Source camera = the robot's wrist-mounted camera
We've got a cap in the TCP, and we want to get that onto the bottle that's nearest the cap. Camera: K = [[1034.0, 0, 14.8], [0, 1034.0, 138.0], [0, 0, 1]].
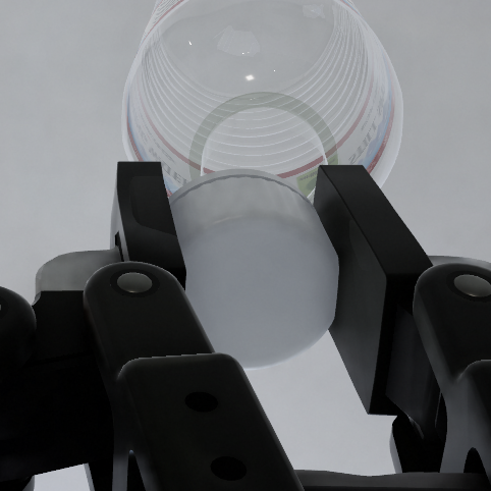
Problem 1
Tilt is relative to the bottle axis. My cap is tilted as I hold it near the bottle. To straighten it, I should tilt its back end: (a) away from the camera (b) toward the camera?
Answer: b
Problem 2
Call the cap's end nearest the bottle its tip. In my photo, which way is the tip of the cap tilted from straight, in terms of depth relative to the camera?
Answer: Toward the camera
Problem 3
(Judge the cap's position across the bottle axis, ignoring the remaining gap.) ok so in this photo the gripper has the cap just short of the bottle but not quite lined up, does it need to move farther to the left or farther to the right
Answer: farther to the right
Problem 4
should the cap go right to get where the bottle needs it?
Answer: yes
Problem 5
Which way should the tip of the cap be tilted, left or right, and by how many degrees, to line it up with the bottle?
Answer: Right, 8 degrees
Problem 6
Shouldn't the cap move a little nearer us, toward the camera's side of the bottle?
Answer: No
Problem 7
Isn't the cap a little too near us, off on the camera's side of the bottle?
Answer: Yes
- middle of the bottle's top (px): (262, 164)
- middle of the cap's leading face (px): (233, 248)
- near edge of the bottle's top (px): (257, 93)
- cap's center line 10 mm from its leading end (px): (244, 279)
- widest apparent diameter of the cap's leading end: 178 px
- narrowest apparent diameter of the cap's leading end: 152 px
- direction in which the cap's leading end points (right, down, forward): [0.03, -0.37, 0.93]
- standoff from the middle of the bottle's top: 46.2 mm
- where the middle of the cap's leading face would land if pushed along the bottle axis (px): (231, 159)
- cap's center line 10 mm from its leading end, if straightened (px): (234, 273)
